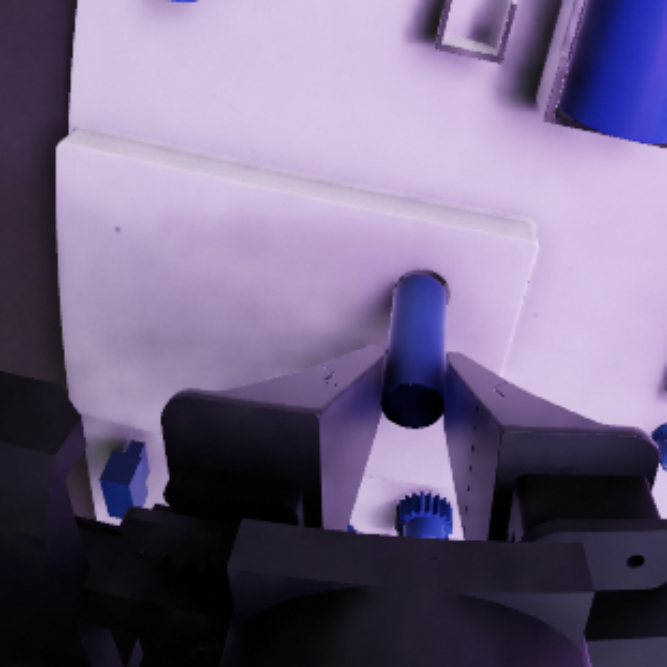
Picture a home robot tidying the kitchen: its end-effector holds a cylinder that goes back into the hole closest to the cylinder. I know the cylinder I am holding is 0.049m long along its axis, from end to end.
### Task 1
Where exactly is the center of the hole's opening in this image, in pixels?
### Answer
(421, 293)
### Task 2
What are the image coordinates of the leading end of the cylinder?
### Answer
(420, 295)
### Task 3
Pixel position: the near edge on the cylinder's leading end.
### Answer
(421, 273)
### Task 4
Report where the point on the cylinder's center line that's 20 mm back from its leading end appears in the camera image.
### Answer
(417, 336)
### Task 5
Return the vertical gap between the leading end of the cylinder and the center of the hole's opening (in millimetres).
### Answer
2 mm
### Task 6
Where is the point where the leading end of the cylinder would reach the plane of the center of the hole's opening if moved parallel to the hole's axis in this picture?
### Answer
(420, 292)
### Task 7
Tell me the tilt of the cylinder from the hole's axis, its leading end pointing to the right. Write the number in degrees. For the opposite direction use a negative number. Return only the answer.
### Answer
0.8
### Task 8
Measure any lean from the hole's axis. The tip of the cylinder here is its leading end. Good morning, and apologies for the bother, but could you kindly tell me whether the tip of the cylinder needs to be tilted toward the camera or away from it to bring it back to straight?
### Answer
Away
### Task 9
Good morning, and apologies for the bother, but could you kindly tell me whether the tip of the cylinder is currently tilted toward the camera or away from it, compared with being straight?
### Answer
Toward
